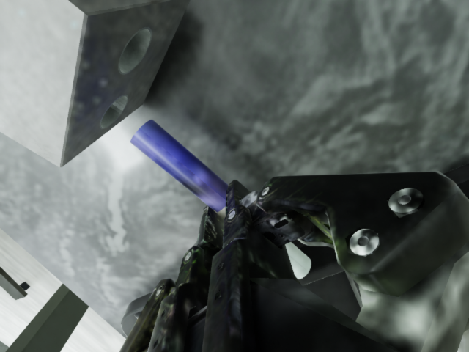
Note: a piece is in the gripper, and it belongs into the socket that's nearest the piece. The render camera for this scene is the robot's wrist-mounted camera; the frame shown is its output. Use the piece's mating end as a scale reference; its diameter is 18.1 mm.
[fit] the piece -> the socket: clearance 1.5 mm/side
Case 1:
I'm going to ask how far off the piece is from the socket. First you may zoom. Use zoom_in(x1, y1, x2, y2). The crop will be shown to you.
zoom_in(90, 70, 290, 270)
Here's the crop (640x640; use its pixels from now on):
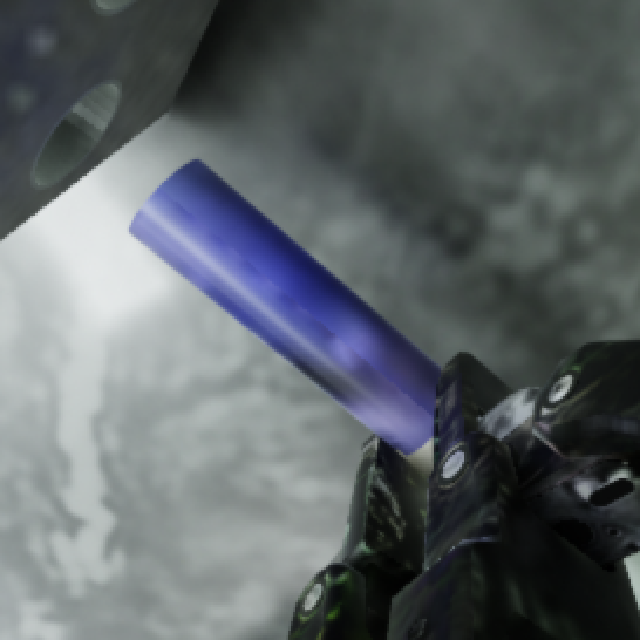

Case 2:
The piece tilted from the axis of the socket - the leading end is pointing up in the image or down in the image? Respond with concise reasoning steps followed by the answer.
Leading end at (163, 195)
50 mm back along its center line: (384, 374)
If it were straight, that would be at (392, 358)
The difference has a component of 17.8 px down in the image
At about 5.28 px/mm, that's 17.8 / 5.28 = 3.4 mm
Its back end leans asin(3.4 / 50) = 4° that way, so its leading end points up in the image
=> up

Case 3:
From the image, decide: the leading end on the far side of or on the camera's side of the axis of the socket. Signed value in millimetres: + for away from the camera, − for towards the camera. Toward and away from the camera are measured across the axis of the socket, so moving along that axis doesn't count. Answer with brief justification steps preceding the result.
Leading end at (163, 195), socket at (78, 135)
Gap along the axis ≈ 16.3 mm
Pushed straight in, it lands at (78, 134)
Its miss has a component of 0.5 px towards the camera
Scale that way ≈ 1.9 px/mm
Offset = 0.5 / 1.9 = 0.3 mm
=> -0.3

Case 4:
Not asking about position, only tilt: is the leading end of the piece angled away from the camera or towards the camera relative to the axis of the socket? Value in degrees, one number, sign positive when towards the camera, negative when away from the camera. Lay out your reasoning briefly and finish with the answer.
If it were straight, the piece would be seen about 80° from end-on
It's seen about 76° from end-on
Its back end leans 80 - 76 = 4° towards the camera, so its leading end points away from the camera
=> -4

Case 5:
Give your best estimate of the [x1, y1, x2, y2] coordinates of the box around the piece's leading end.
[126, 156, 198, 233]

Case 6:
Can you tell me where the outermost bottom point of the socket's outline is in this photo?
(39, 185)

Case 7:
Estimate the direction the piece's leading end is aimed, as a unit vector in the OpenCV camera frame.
[-0.75, -0.64, -0.18]

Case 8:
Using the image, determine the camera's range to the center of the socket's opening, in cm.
14.2 cm

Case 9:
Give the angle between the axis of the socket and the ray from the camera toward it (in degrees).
74
